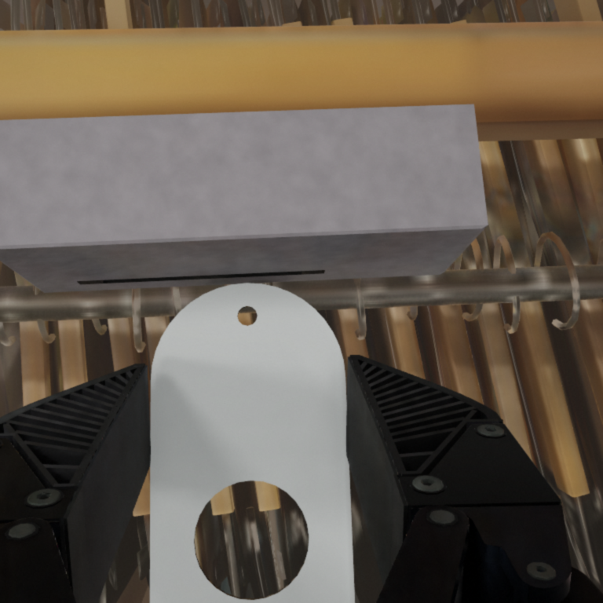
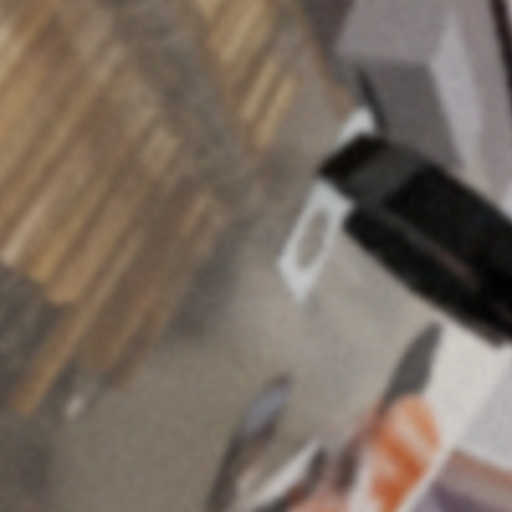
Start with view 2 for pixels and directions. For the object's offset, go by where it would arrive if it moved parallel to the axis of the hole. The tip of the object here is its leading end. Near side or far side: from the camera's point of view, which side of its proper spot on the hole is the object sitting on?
Far side

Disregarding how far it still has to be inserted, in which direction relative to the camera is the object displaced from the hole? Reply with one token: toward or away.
away

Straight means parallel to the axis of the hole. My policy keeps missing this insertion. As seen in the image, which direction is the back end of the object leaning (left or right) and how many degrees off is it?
Left, 3 degrees

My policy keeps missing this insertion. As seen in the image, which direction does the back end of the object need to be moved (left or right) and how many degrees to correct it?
Right, 3 degrees

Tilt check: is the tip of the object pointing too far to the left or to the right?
right
